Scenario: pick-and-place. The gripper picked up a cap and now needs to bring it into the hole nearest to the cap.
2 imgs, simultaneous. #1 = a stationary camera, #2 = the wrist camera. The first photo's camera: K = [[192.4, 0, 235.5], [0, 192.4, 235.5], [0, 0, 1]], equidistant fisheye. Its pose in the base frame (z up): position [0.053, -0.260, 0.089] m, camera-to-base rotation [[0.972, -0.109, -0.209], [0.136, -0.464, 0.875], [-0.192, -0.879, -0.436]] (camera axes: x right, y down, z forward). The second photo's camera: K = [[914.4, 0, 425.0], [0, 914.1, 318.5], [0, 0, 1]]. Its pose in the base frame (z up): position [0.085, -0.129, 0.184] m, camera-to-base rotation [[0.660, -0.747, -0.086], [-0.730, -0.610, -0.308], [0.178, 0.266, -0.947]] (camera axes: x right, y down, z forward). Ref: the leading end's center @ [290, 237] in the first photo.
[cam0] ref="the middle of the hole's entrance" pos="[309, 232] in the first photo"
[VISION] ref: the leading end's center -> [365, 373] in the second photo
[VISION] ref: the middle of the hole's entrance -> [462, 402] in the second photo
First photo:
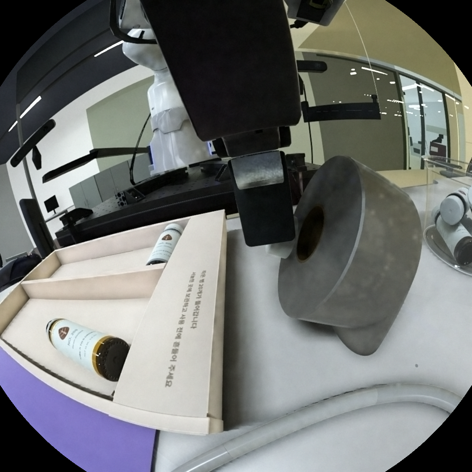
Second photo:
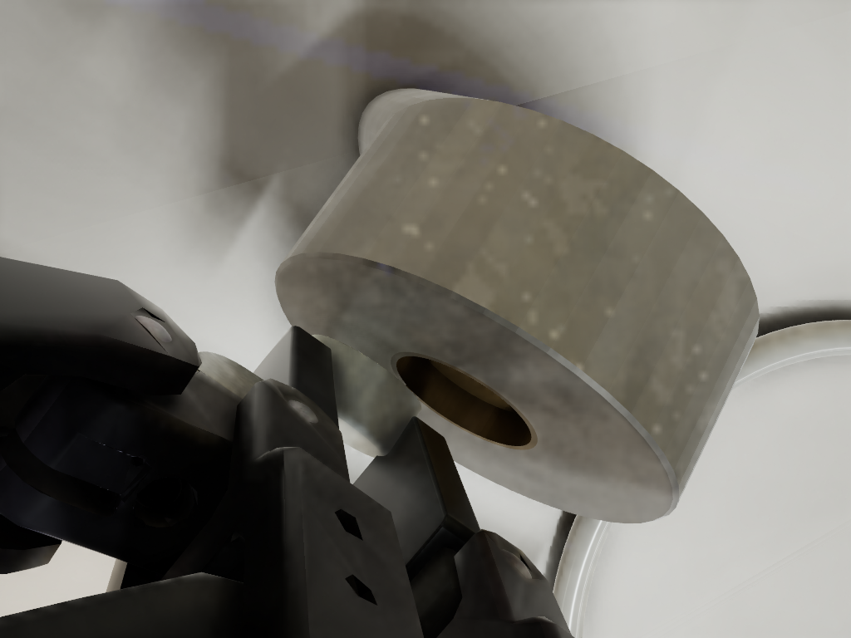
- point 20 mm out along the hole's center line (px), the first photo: [266, 217]
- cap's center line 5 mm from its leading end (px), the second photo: [348, 398]
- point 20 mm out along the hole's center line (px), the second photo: [397, 510]
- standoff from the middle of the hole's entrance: 3 mm
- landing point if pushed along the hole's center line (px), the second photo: [375, 359]
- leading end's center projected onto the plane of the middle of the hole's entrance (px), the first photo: [295, 239]
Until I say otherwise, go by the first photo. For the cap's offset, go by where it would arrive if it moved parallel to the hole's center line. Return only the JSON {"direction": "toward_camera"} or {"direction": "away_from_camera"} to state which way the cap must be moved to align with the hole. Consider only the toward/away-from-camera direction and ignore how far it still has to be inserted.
{"direction": "toward_camera"}
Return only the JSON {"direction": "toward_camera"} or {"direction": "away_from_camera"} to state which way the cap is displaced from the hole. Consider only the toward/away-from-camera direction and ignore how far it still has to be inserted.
{"direction": "away_from_camera"}
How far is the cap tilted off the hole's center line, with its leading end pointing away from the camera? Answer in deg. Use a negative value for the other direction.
-1
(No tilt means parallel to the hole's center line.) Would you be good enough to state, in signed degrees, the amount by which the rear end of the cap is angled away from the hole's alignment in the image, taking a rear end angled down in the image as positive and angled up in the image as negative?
+3°
